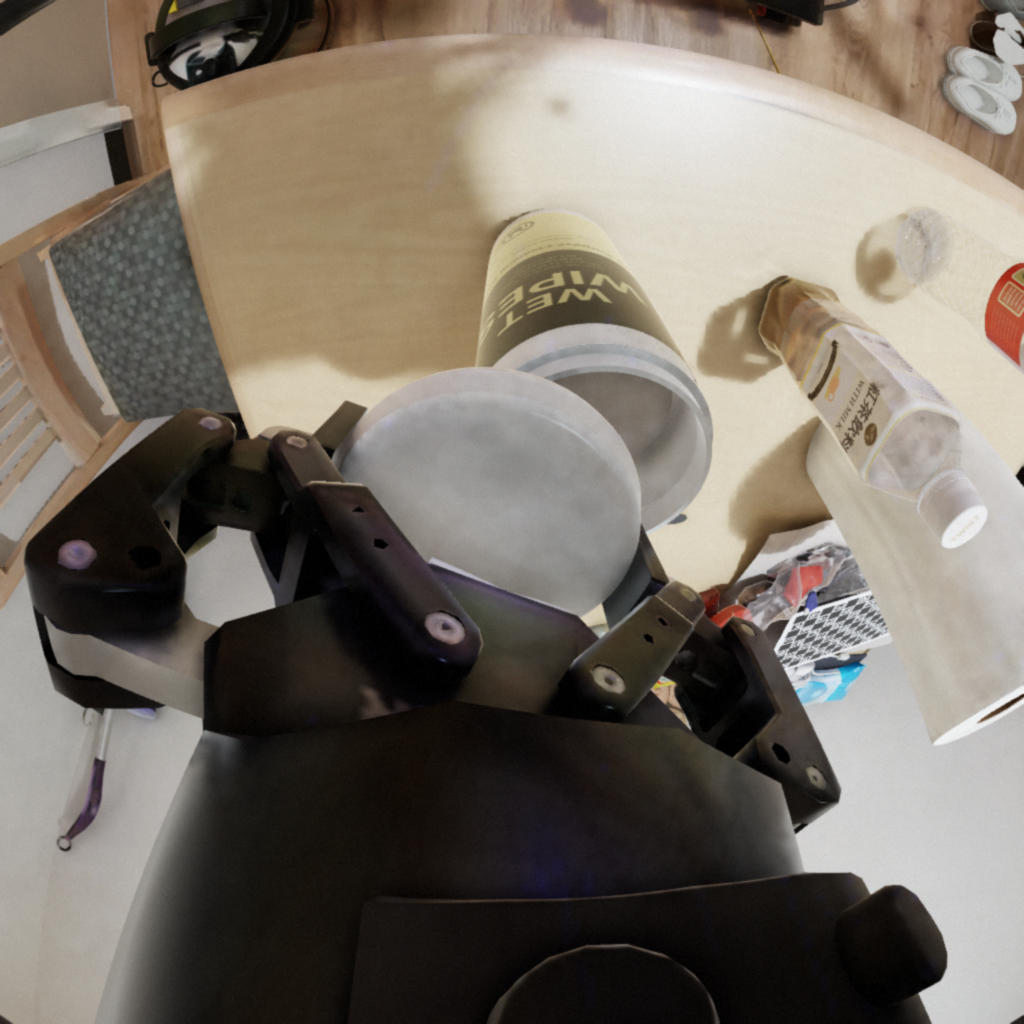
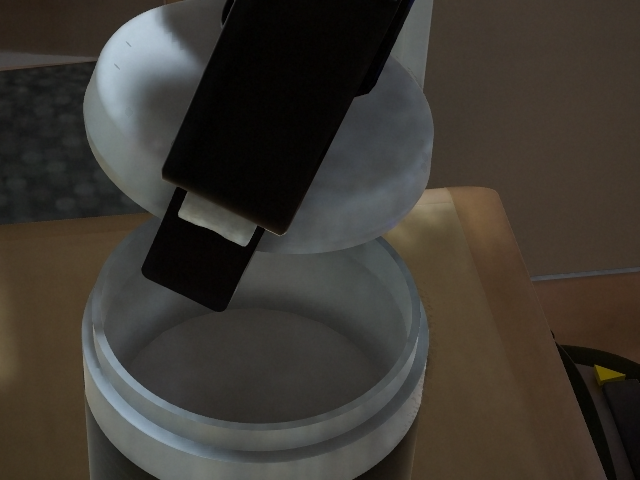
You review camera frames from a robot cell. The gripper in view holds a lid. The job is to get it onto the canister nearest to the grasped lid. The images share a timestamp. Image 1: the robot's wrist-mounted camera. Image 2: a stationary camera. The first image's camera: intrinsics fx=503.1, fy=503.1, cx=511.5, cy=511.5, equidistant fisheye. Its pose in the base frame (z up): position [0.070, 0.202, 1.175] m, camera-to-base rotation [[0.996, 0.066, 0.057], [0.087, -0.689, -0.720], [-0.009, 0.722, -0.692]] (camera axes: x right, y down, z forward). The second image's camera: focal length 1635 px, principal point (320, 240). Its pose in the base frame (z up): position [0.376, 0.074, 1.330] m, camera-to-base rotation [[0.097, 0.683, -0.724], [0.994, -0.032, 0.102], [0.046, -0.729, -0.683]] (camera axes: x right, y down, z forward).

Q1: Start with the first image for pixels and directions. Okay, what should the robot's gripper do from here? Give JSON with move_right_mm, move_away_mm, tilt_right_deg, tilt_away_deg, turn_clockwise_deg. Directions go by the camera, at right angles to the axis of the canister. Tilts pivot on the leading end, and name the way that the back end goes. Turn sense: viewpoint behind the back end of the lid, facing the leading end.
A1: {"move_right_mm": 33.4, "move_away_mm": 7.9, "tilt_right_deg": 1, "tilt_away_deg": 10, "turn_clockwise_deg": 0}
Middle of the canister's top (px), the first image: (596, 472)
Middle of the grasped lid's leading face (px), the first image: (487, 507)
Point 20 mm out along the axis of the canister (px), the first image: (603, 517)
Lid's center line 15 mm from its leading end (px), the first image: (482, 541)
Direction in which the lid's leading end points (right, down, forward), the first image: [0.04, -0.59, 0.81]
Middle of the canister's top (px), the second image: (257, 301)
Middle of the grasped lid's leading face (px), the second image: (257, 139)
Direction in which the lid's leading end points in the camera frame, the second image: [-0.21, 0.76, 0.62]
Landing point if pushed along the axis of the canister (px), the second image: (255, 204)
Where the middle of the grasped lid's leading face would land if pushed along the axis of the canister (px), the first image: (490, 459)
